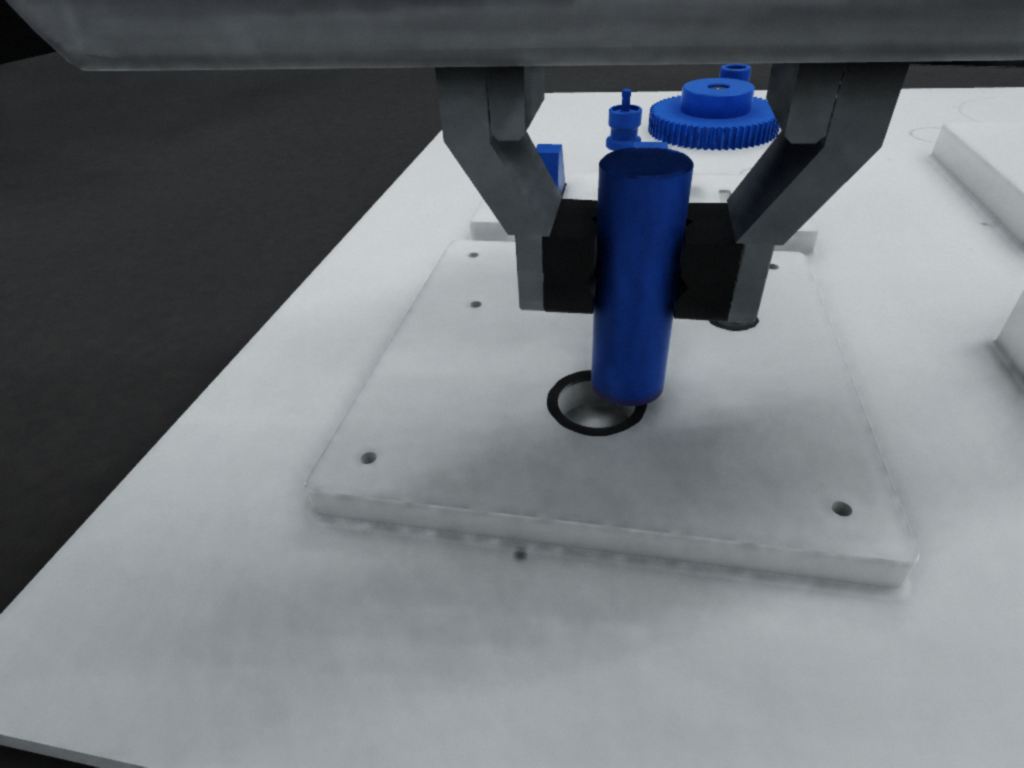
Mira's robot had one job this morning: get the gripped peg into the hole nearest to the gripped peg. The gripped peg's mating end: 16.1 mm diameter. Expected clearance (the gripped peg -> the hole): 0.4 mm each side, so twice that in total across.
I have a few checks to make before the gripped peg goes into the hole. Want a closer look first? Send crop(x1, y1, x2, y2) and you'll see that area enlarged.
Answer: crop(350, 100, 770, 520)
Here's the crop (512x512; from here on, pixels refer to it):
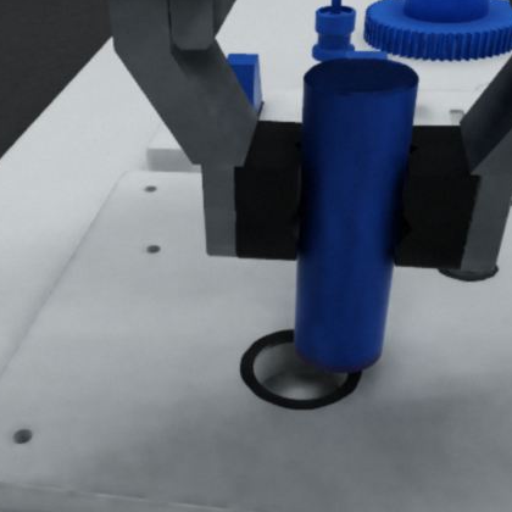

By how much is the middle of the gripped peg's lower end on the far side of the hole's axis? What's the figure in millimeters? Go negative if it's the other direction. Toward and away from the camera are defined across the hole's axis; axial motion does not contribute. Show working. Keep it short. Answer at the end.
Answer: Lower end at [337, 347], hole at [300, 367]
Gap along the axis ≈ 1.5 mm
Pushed straight in, it lands at [337, 353]
Its miss has a component of 16.2 px farther from the camera
Scale that way ≈ 3.5 px/mm
Offset = 16.2 / 3.5 = 4.6 mm
So: 4.6

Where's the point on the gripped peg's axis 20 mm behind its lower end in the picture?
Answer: [346, 253]

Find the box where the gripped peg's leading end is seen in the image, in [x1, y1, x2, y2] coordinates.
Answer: [293, 321, 382, 375]

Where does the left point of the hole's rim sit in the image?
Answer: [253, 364]

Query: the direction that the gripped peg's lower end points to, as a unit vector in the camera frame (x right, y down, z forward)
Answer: [0.05, 0.78, 0.62]

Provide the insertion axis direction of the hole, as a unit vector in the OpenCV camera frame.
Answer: [0.06, 0.78, 0.63]

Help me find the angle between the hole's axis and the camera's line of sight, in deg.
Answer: 49

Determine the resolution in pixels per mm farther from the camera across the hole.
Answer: 3.6

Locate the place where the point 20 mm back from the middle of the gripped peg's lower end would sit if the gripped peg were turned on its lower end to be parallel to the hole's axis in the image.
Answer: [345, 254]
